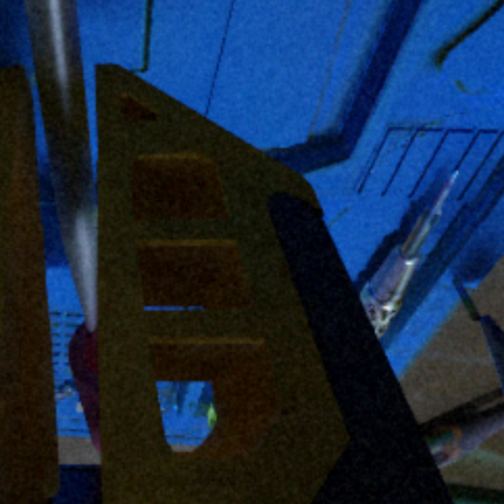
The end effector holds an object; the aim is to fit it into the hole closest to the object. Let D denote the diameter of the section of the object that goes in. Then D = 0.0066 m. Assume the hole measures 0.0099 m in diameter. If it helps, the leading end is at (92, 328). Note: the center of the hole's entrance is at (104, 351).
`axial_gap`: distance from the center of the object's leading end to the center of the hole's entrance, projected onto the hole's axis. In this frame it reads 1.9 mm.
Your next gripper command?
Tilt the object's tail end 3 deg left, pivoting on its leading end. Shift the object 1.7 mm right and 4.8 mm closer to the camera. Then push it straight in.
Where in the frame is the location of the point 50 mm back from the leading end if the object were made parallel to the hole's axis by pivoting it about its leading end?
(62, 198)
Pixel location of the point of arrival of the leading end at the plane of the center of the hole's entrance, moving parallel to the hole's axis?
(92, 332)
